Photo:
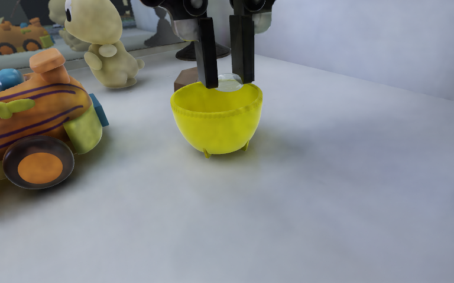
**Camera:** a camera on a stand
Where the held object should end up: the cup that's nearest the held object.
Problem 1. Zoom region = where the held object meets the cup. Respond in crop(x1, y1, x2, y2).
crop(90, 0, 310, 220)
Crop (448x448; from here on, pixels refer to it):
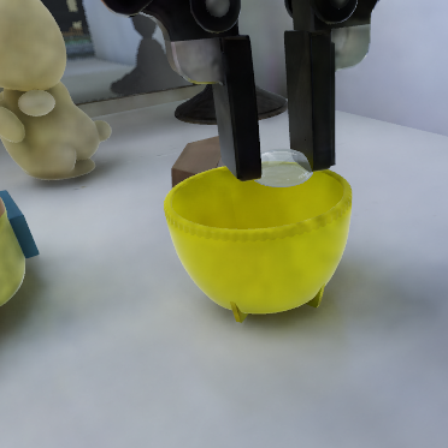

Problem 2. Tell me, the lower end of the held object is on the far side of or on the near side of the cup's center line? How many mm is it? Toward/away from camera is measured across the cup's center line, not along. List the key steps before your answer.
Leading end at [281, 176], cup at [257, 190]
Gap along the axis ≈ 3.6 mm
Pushed straight in, it lands at [282, 187]
Its miss has a component of 1.6 px to the far side
Scale that way ≈ 1.18 px/mm
Offset = 1.6 / 1.18 = 1.4 mm
Final answer: 1.4 mm to the far side

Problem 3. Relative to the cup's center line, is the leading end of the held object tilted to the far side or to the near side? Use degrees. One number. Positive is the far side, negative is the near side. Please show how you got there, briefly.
If it were straight, the held object would be seen about 70° from end-on
It's seen about 66° from end-on
Its top leans 70 - 66 = 4° to the near side, so its leading end points to the far side
Final answer: 4
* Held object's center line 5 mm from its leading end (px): [281, 160]
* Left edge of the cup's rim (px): [171, 196]
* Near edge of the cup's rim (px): [258, 228]
